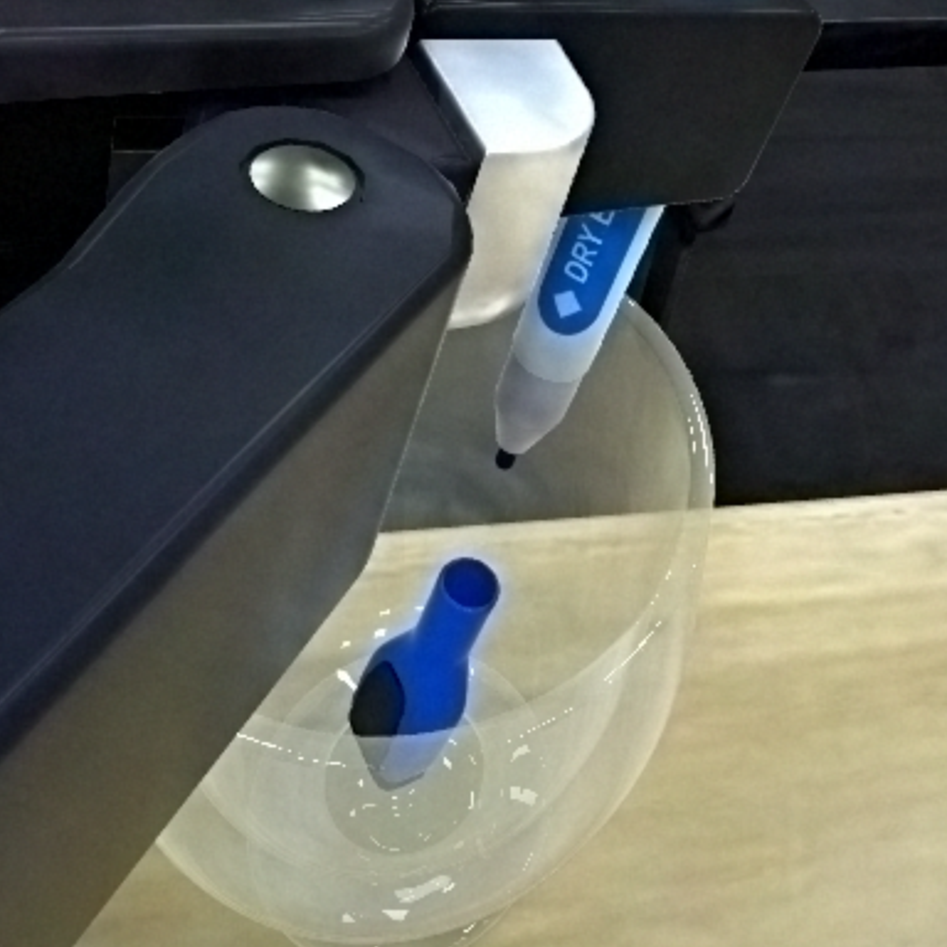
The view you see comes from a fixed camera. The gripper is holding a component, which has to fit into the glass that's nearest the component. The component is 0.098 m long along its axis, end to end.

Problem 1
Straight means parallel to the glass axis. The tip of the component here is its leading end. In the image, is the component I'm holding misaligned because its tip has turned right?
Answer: No
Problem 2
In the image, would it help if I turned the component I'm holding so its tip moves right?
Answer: Yes
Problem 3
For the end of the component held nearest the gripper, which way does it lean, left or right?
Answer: right
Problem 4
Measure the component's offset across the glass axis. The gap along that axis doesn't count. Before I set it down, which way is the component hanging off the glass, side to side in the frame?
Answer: Right
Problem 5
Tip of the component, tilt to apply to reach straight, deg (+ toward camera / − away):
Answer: -5°
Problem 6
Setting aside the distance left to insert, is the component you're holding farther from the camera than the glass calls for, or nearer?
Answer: Nearer
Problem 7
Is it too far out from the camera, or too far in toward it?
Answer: Too far in toward the camera, 4.4 mm.
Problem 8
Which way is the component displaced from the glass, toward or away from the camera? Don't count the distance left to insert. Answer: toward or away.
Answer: toward
